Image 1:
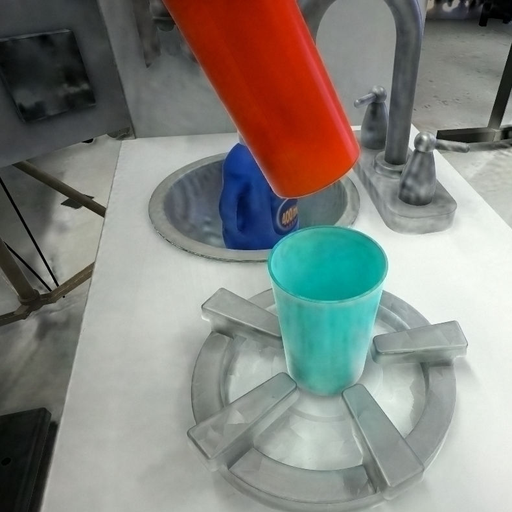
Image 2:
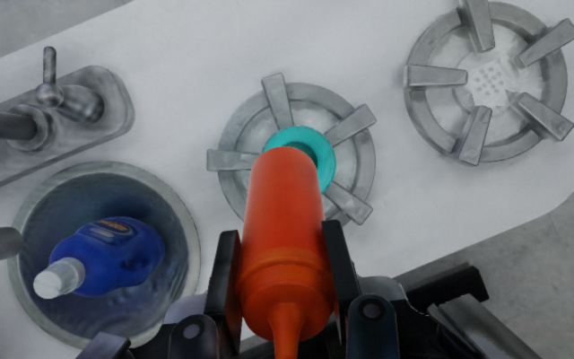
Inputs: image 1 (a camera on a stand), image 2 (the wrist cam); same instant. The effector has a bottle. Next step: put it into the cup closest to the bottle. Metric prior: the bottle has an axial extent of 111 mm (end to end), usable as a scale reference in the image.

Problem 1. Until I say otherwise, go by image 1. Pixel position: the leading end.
[317, 170]
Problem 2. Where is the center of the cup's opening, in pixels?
[328, 260]
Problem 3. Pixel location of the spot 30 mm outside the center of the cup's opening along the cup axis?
[330, 197]
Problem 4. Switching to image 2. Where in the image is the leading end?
[283, 175]
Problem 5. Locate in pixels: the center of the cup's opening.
[298, 163]
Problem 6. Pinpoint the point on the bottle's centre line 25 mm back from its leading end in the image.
[284, 201]
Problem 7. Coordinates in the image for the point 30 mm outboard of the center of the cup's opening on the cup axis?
[299, 163]
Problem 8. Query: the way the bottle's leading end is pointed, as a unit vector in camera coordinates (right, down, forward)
[-0.02, -0.49, 0.87]
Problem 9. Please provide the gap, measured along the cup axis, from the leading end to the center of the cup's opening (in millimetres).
35.2
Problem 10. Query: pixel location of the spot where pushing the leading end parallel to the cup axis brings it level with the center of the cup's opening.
[284, 174]
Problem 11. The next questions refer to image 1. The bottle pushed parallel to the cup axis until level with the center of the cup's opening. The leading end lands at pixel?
[316, 245]
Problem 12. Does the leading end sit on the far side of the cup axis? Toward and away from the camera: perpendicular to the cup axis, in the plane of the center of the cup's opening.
Yes
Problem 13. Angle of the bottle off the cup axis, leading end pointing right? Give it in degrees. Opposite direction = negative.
27.1
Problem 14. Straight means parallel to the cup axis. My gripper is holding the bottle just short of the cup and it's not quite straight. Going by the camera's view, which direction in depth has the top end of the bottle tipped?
Away from the camera
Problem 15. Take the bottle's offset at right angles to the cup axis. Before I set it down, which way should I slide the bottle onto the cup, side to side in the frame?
Right
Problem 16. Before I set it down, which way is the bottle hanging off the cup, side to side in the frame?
Left
